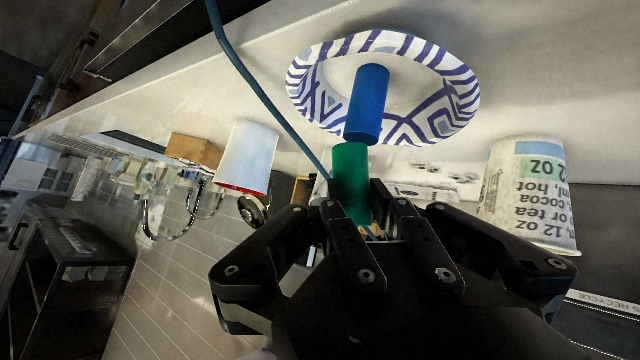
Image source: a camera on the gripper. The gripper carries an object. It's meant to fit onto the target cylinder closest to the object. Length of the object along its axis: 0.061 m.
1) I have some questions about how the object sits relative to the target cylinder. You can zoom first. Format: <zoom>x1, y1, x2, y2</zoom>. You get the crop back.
<zoom>280, 80, 440, 240</zoom>
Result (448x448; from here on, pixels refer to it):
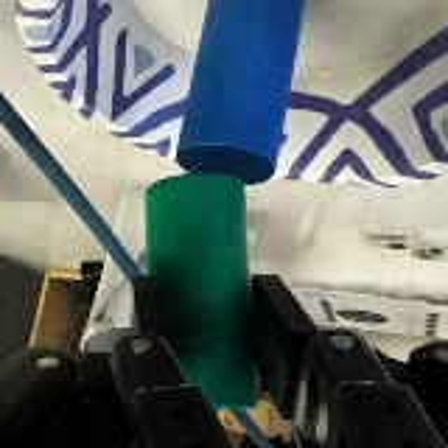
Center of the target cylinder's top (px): (224, 167)
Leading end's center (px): (193, 190)
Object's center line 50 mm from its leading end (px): (202, 368)
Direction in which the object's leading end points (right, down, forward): [-0.02, -0.98, 0.21]
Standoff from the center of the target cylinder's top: 10.1 mm
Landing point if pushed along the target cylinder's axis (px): (200, 156)
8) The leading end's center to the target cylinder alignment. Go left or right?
Right
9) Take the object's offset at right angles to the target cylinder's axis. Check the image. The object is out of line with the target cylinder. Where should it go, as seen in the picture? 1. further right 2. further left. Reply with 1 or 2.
1
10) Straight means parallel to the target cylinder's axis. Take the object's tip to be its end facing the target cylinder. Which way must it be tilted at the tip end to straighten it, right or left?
right
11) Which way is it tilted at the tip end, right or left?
left
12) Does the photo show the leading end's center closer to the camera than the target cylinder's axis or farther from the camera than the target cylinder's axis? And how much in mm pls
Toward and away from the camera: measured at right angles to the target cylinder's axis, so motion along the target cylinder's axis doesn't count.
Closer, 4.6 mm
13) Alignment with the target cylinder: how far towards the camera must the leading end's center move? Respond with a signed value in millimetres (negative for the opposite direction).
-4.6
